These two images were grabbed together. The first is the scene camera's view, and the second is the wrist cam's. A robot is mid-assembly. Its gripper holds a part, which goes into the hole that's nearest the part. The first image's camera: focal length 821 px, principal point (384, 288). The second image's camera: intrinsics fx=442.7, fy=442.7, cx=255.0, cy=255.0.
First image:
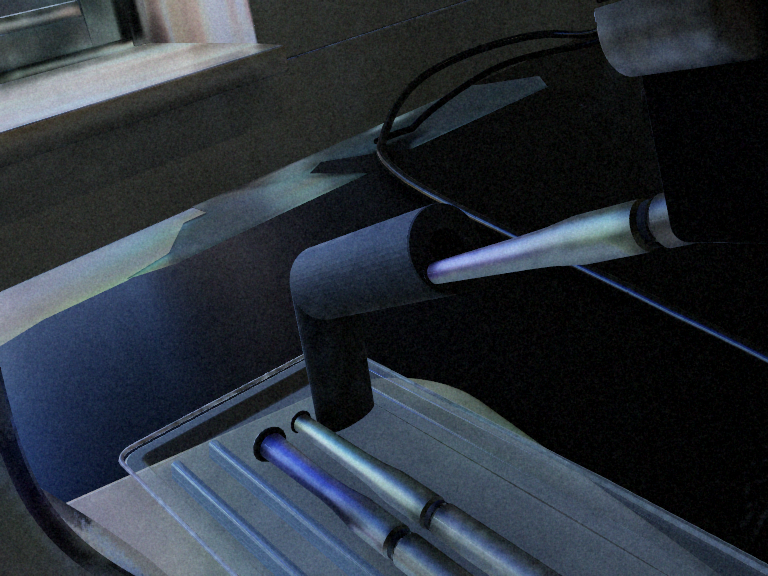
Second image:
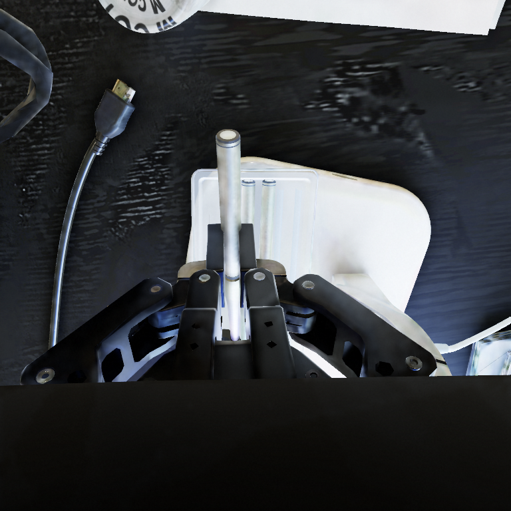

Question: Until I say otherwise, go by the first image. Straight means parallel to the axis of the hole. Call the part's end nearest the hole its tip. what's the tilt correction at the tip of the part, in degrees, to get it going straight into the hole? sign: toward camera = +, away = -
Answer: -2°

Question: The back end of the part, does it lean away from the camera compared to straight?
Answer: Yes

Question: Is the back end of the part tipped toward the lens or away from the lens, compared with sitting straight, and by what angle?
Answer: Away from the lens, 2°

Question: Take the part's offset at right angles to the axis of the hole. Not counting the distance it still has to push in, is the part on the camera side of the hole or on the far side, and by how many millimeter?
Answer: On the camera side, 6.0 mm.

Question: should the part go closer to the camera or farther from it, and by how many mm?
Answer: farther from the camera, 6.0 mm

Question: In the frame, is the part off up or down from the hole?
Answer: down

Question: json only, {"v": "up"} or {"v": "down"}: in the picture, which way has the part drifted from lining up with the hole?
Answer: {"v": "down"}
